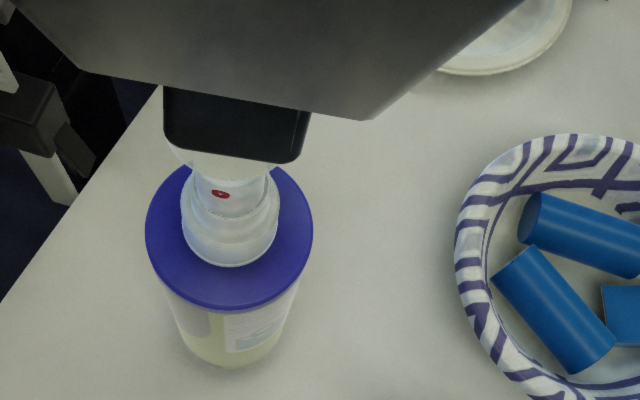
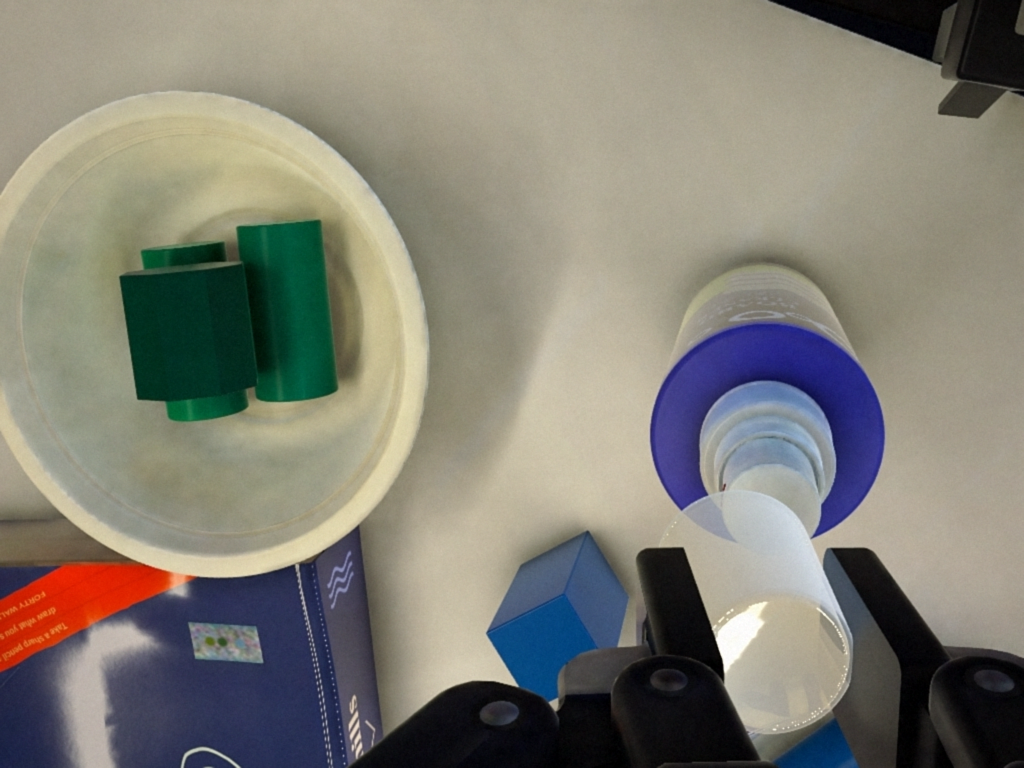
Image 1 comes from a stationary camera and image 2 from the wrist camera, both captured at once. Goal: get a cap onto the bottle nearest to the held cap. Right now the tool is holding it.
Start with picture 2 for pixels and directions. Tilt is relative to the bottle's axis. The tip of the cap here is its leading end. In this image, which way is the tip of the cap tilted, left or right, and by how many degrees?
Left, 10 degrees
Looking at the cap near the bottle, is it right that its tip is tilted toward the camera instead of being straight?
Yes
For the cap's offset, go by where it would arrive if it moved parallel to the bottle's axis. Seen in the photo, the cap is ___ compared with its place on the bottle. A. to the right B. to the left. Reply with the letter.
B
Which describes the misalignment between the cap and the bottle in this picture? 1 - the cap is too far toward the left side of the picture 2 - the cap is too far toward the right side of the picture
1
